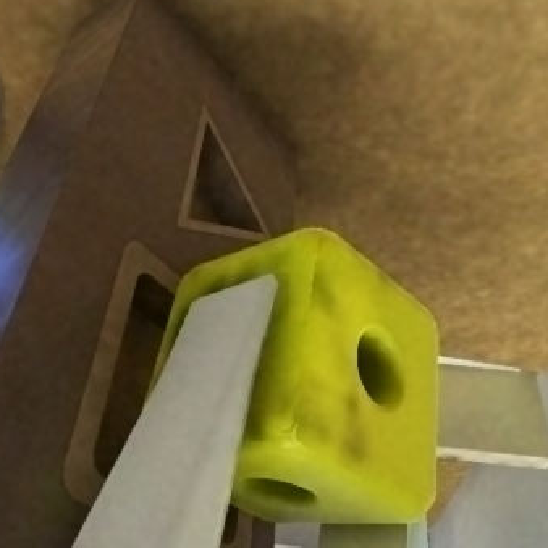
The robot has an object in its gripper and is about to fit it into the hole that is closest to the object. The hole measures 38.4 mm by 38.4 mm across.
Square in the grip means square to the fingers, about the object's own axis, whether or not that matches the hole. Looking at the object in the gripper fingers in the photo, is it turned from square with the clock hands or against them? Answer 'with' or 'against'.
against

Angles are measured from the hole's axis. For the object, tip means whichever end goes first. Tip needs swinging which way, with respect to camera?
Toward the camera.

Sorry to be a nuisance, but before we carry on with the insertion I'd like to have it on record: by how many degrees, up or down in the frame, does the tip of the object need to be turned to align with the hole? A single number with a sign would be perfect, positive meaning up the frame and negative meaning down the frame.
-3°

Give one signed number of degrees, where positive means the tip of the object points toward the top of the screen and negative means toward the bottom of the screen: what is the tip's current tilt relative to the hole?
3

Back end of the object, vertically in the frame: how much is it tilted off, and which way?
3°, down
